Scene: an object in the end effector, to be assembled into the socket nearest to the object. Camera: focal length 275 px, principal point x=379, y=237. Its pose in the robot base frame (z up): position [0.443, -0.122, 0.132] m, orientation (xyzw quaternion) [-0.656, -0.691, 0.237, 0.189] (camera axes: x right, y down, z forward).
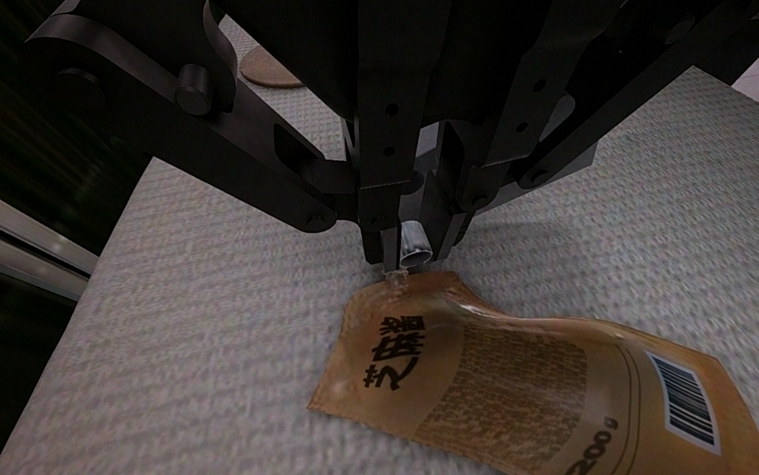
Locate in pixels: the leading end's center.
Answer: x=405, y=229
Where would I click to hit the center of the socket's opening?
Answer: x=408, y=183
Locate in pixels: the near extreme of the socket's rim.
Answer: x=404, y=171
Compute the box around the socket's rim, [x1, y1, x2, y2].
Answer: [392, 170, 424, 195]
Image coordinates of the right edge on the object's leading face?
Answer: x=421, y=223
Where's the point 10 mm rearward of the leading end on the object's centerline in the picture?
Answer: x=411, y=247
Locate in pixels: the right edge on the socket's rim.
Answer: x=424, y=177
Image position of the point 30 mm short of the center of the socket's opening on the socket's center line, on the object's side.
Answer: x=426, y=228
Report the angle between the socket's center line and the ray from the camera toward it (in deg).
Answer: 46
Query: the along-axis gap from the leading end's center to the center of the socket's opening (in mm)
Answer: 26.9
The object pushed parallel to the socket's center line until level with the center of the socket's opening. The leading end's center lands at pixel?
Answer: x=391, y=188
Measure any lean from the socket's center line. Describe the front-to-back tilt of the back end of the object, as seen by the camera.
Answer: Leaning away from the camera
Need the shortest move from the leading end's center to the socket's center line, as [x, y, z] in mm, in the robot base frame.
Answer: [-2.5, 8.7, 1.7]
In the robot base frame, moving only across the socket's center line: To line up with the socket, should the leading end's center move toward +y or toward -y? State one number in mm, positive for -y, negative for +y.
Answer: -8.7
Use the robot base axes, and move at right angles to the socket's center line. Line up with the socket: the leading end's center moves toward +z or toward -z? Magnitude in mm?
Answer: 1.7 mm +z
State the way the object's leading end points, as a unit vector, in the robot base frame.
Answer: [-0.95, -0.29, 0.12]
